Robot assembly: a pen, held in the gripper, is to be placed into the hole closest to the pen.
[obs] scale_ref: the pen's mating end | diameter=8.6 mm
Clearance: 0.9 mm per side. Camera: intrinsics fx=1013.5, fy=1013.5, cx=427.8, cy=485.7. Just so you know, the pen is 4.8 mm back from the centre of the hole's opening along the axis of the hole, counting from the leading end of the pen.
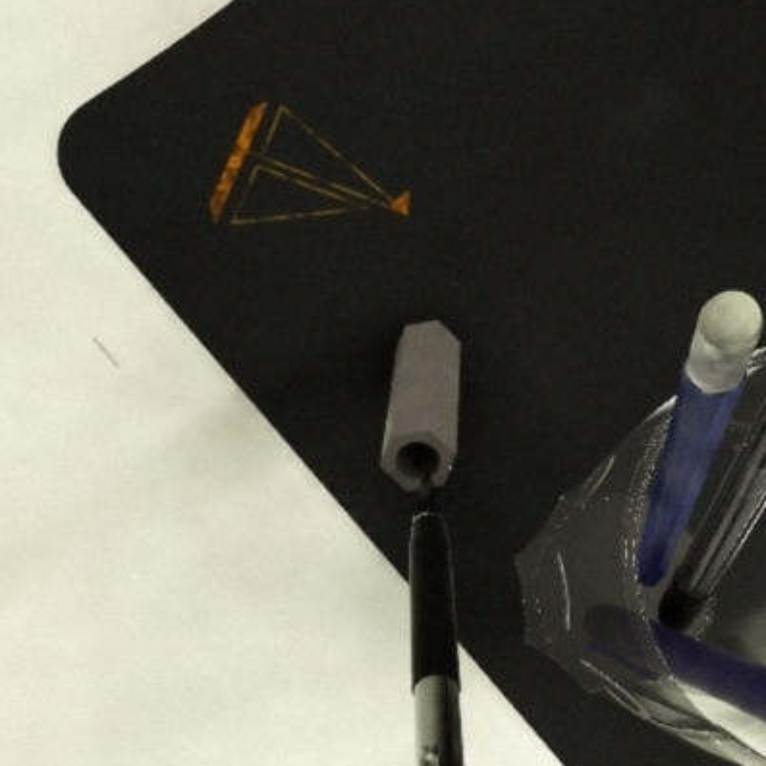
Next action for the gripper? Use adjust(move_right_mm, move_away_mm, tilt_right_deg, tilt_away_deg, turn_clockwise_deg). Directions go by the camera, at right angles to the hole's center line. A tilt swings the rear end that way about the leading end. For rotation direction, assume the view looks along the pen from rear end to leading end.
adjust(-2.2, -0.6, -4, 1, 0)
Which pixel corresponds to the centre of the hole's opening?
(417, 460)
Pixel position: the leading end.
(426, 475)
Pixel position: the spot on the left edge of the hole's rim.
(395, 458)
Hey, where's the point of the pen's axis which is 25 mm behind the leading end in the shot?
(429, 541)
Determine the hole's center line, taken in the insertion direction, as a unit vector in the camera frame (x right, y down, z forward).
[0.04, -0.57, 0.82]
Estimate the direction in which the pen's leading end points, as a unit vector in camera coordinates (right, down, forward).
[-0.03, -0.56, 0.83]
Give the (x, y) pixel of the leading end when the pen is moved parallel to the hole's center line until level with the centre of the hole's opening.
(427, 463)
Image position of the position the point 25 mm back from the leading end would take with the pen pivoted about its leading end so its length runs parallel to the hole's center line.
(421, 542)
